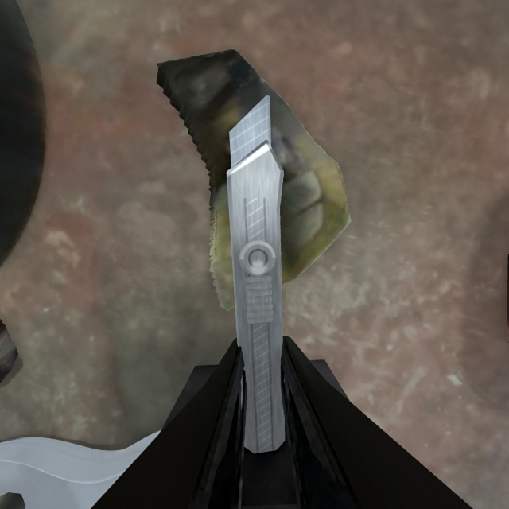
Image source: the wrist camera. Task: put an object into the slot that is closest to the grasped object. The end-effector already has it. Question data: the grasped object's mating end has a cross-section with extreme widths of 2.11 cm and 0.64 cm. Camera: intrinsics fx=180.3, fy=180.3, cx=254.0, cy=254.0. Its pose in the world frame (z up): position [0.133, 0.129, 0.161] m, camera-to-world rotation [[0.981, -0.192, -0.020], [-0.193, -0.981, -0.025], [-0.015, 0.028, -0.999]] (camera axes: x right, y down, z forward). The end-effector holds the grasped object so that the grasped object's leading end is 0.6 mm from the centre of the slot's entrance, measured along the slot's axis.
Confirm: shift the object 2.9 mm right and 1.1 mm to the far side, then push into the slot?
Not yet. That move goes the wrong way. Swing the object's back end 7° to the far side, pivoting on its leading end. Twist it 6° clockwise, as seen from its back end. Shift the object 2.9 mm left and 1.1 mm to the far side. Then guide it straight in.

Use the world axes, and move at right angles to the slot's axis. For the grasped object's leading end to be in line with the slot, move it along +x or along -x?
-x

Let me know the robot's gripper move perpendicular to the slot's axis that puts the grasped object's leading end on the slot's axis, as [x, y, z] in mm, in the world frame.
[-2.9, 0.4, -1.0]

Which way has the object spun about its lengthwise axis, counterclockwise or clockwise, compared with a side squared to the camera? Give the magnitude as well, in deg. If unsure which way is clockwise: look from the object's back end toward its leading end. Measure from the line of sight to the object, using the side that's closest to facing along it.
6° counterclockwise

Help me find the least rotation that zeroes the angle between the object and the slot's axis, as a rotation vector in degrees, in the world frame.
[-7, 1, 1]
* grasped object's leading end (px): [264, 445]
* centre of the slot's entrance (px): [258, 444]
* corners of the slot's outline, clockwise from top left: [238, 438], [278, 436], [280, 451], [237, 453]
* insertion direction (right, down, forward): [0.06, 1.00, 0.03]
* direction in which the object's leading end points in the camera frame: [0.04, 0.99, 0.15]
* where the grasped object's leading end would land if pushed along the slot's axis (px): [264, 446]
